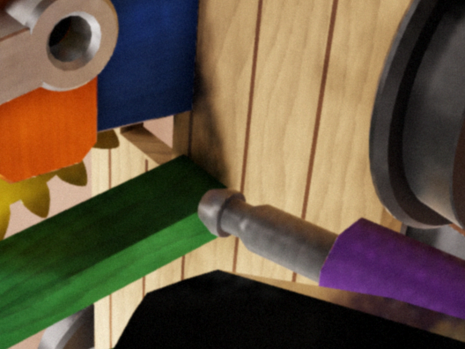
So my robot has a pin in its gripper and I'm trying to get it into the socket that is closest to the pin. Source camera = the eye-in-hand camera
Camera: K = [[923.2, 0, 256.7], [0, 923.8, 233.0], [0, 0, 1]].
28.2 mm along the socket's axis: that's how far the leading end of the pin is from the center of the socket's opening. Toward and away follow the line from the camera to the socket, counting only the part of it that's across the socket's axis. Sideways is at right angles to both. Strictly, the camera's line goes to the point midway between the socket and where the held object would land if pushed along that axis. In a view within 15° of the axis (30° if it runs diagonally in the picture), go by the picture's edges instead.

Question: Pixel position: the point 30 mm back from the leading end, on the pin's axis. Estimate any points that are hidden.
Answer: (424,302)

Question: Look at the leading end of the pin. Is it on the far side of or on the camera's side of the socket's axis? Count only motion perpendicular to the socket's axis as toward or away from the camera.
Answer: Far side

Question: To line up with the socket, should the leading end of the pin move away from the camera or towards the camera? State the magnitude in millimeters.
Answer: Towards, 8.0 mm

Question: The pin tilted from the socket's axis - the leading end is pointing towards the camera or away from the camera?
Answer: Towards

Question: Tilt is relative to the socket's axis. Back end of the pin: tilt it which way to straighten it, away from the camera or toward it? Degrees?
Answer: Toward the camera, 6°

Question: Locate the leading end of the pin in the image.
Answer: (207,204)

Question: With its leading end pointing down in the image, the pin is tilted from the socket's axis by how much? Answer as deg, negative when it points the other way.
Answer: +11

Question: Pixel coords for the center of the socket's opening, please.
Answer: (73,41)

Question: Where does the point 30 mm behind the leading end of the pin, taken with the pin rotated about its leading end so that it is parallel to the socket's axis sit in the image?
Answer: (386,343)

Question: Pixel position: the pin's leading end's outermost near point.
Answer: (198,197)

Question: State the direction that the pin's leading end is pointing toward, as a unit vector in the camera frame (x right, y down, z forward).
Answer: [-0.80, -0.36, 0.47]

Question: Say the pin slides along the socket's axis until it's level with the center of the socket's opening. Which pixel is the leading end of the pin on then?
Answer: (82,107)
